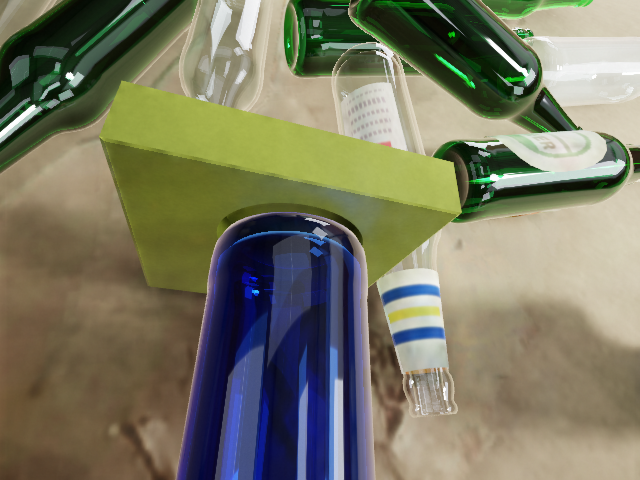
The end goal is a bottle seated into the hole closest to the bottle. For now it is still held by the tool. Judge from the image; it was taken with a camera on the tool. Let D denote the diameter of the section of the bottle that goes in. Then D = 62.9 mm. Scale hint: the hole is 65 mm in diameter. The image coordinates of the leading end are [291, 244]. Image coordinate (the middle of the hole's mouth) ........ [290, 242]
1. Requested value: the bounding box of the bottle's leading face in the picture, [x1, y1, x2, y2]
[224, 208, 357, 270]

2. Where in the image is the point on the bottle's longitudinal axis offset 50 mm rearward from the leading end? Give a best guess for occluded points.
[284, 366]

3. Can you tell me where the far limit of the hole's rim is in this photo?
[288, 270]

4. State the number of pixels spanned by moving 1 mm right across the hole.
2.2

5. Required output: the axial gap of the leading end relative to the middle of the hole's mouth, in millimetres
5.0 mm

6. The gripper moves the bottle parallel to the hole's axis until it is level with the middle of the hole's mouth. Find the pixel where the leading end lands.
[292, 233]

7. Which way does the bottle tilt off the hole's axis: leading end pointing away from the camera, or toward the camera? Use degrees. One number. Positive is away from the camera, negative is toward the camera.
1

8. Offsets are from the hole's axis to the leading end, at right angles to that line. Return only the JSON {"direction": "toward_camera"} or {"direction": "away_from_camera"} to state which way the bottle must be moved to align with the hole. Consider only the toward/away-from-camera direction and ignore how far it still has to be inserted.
{"direction": "away_from_camera"}

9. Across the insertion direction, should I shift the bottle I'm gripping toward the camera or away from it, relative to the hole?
I should shift it away from the camera.
